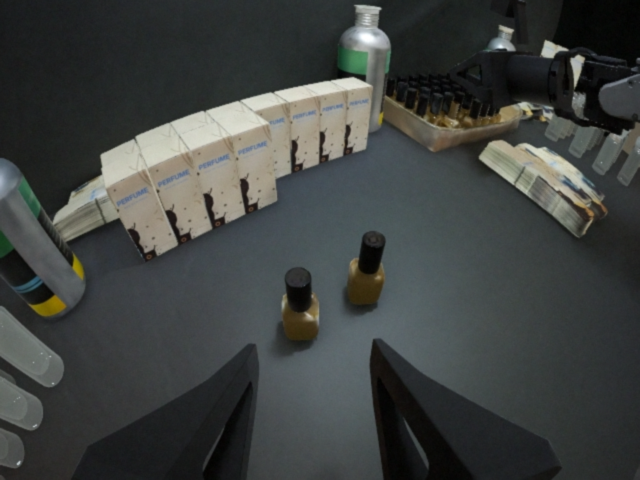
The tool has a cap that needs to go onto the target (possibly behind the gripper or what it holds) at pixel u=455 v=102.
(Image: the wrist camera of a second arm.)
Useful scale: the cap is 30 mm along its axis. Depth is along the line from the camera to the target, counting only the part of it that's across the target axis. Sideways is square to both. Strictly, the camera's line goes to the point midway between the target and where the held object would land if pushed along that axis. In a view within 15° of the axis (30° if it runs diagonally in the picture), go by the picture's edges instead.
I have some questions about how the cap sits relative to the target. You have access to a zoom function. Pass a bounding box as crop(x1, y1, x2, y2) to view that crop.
crop(420, 30, 520, 130)
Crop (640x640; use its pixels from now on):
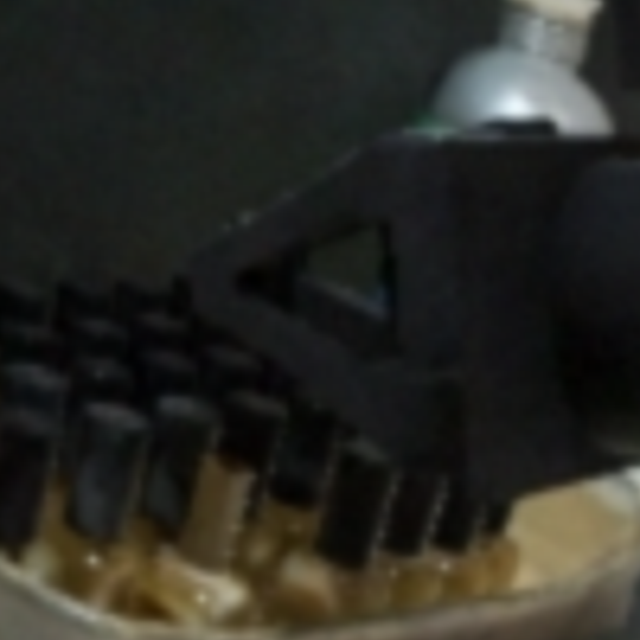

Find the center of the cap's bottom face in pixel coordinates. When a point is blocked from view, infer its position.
(255, 346)

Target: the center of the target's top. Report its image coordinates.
(227, 464)

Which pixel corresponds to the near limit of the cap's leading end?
(253, 355)

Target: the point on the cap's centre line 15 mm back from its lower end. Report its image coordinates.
(261, 283)

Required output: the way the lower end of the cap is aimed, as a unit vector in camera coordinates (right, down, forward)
[0.10, 0.70, 0.71]

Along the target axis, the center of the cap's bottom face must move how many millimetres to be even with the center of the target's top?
29.4 mm

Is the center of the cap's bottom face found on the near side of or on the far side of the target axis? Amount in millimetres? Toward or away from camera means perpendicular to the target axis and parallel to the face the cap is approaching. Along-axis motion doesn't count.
Can't tell exactly from this view: probably between 11.0 mm to the near side and 10.0 mm to the far side. I'd look again from closer, or from another side.

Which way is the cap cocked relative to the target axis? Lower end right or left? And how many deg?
right, 7 degrees
